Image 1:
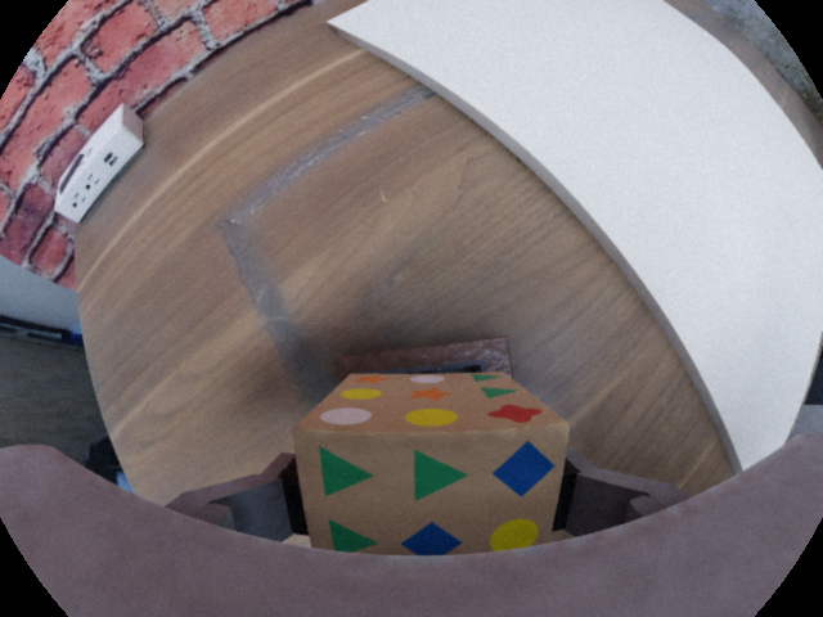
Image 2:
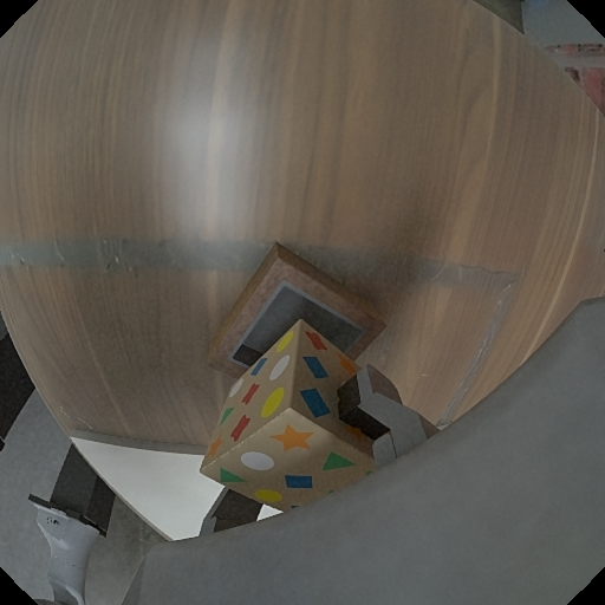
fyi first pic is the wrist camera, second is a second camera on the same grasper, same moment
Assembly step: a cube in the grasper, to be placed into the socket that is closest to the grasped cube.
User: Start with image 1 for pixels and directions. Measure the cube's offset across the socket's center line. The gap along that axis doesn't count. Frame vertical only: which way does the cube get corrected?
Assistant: Toward the bottom

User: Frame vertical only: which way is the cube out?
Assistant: Toward the top

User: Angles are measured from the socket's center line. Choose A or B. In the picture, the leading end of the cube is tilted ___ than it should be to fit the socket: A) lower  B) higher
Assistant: B

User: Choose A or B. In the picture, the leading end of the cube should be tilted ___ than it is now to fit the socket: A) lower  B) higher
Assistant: A

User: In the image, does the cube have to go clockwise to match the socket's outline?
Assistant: No.

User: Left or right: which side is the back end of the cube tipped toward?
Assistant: Right

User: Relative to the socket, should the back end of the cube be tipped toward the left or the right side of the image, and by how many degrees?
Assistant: Toward the left side, 2 degrees

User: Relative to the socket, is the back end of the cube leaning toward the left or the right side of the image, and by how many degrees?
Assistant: Toward the right side, 2 degrees
